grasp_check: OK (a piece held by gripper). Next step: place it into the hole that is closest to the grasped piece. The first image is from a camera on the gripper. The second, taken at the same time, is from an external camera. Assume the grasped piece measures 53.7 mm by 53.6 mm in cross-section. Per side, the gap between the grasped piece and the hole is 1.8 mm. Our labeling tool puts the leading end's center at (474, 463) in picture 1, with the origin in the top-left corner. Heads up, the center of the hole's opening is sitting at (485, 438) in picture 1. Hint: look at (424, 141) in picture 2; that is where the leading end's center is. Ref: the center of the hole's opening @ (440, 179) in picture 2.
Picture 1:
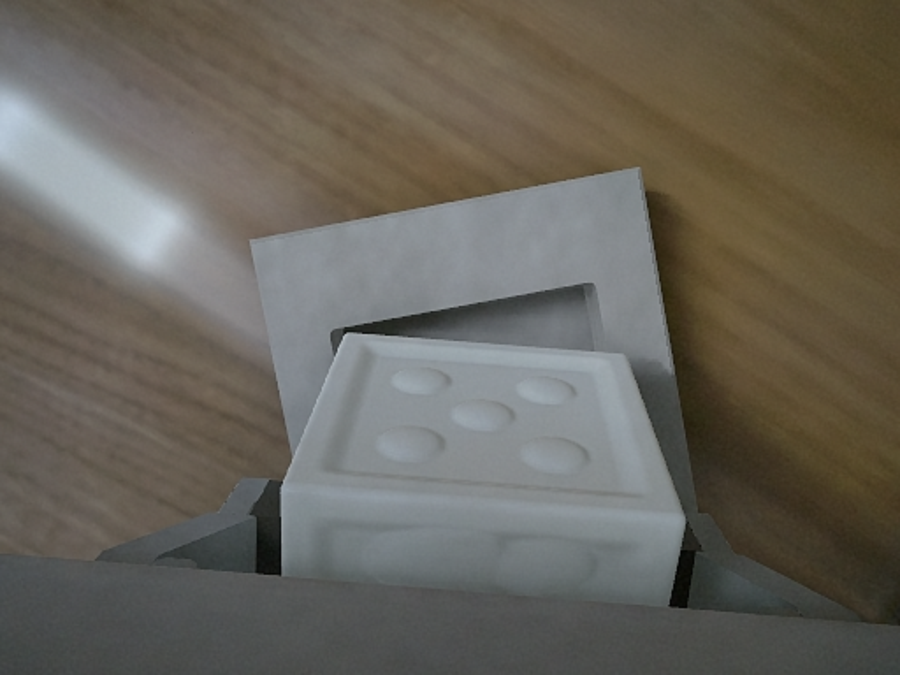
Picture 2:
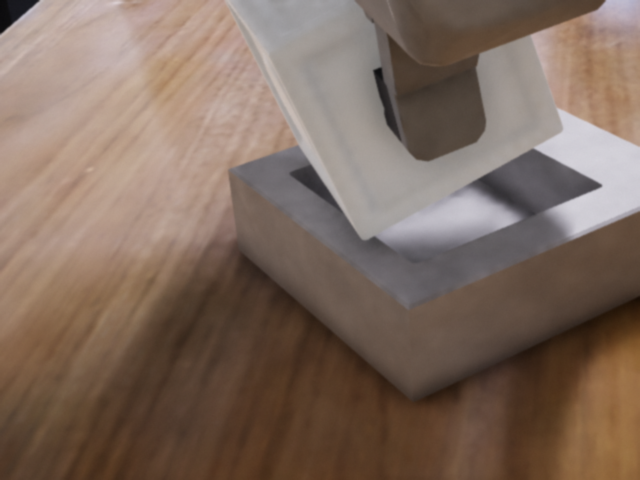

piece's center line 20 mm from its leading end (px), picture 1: (472, 522)
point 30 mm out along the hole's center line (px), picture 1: (489, 469)
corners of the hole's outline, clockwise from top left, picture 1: (328, 330), (595, 281), (640, 544), (379, 590)
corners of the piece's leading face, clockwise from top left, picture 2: (300, 149), (475, 53), (566, 132), (364, 244)
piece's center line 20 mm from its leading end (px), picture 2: (395, 76)
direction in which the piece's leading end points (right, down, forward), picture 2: [0.39, 0.74, 0.55]
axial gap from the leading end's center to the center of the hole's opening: 10.5 mm
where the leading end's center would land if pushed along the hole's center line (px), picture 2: (425, 178)
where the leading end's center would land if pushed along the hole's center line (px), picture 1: (474, 452)

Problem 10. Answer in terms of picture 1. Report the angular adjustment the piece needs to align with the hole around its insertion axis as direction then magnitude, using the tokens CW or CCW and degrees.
CCW 15

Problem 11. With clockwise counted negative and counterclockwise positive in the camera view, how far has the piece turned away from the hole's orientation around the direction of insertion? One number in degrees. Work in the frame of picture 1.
-15°

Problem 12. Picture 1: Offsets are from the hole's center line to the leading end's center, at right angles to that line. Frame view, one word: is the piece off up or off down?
down

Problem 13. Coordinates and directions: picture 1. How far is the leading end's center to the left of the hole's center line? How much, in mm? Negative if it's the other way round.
+2.4

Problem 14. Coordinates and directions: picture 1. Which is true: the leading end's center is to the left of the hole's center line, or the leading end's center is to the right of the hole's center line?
left

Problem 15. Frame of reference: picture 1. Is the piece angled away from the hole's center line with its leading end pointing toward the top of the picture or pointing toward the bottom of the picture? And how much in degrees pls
up, 19 degrees

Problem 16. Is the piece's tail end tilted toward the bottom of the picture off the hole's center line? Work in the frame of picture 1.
yes

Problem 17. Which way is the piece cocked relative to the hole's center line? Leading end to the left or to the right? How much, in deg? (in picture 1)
right, 1 degree

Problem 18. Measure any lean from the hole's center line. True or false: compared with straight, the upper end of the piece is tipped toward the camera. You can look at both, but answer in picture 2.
True
